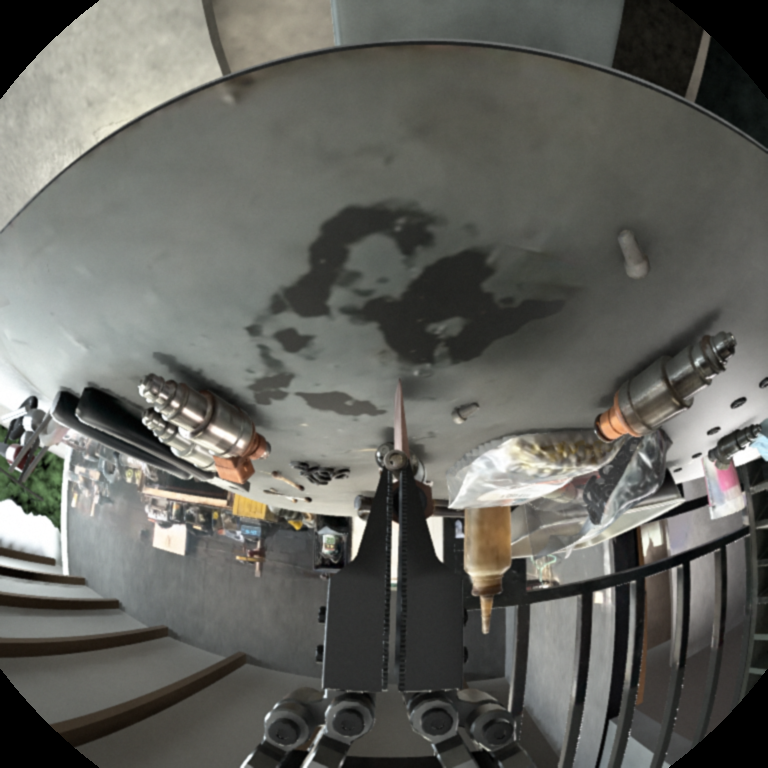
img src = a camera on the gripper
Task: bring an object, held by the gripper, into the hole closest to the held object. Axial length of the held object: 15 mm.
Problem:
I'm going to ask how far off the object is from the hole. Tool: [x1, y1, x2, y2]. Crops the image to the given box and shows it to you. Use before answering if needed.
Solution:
[350, 410, 470, 530]
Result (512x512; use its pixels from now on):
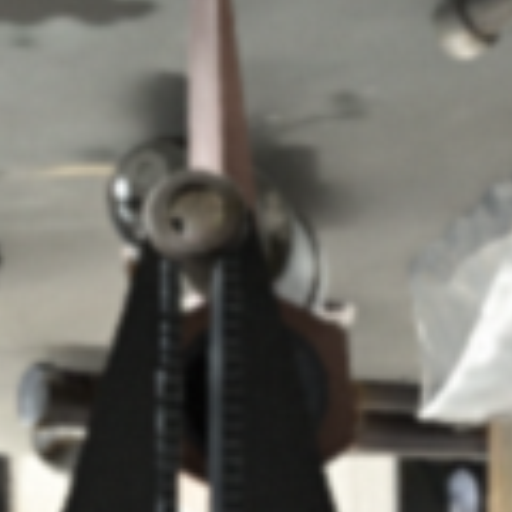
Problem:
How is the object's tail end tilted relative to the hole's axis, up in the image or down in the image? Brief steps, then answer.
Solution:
Leading end at (213, 279)
10 mm back along its center line: (202, 236)
If it were straight, that would be at (234, 245)
The difference has a component of 10.2 px up in the image
At about 15.05 px/mm, that's 10.2 / 15.05 = 0.7 mm
Its tail end leans asin(0.7 / 10) = 4° that way, so its leading end points down in the image
So: Up
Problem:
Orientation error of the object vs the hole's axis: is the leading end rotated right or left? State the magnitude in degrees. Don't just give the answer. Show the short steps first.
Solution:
Leading end at (213, 279)
10 mm back along its center line: (202, 236)
If it were straight, that would be at (234, 245)
The difference has a component of 31.6 px left
At about 15.52 px/mm, that's 31.6 / 15.52 = 2.0 mm
Its tail end leans asin(2.0 / 10) = 12° that way, so its leading end points right
So: 12 deg right
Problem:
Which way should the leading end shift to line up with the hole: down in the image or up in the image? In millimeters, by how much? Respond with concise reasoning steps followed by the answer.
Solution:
Leading end at (213, 279), hole at (250, 391)
Gap along the axis ≈ 1.2 mm
Pushed straight in, it lands at (211, 283)
Its miss has a component of 108.8 px up in the image
Scale that way ≈ 13.73 px/mm
Offset = 108.8 / 13.73 = 7.9 mm
So: 7.9 mm down
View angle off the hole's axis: 12 deg
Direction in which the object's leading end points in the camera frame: [0.12, 0.53, 0.84]
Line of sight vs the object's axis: 17 deg
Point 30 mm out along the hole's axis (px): (344, 308)
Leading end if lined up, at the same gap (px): (253, 389)
